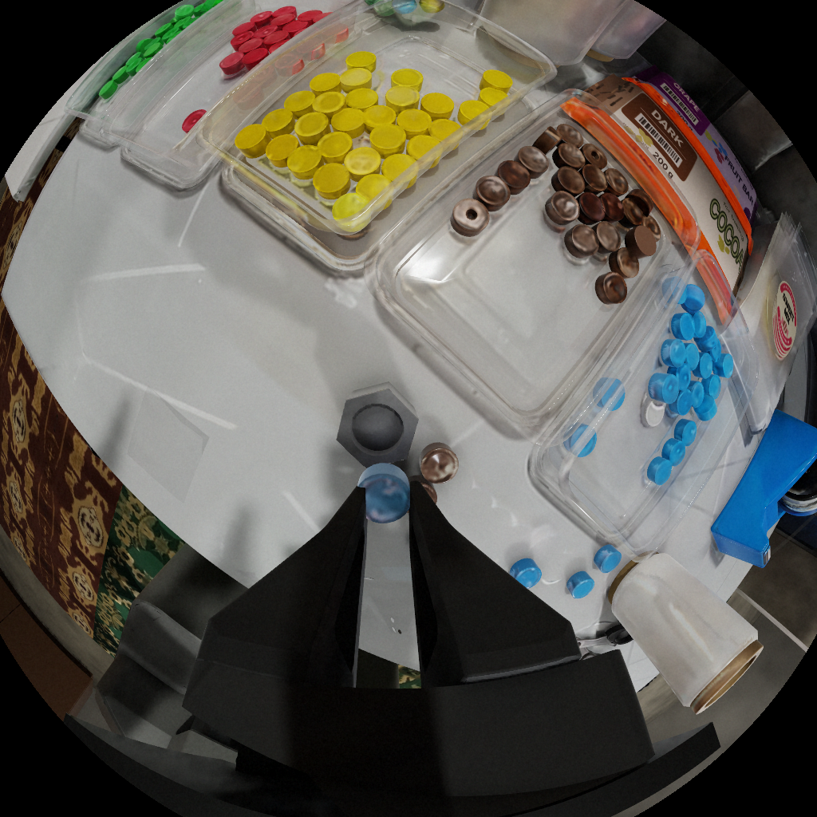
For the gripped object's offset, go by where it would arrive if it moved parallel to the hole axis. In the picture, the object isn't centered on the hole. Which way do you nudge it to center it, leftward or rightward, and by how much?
Leftward, 4.9 mm

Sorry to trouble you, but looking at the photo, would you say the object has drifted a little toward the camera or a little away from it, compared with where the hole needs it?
away

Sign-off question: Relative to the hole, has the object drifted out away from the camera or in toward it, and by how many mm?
Out away from the camera, 15.6 mm
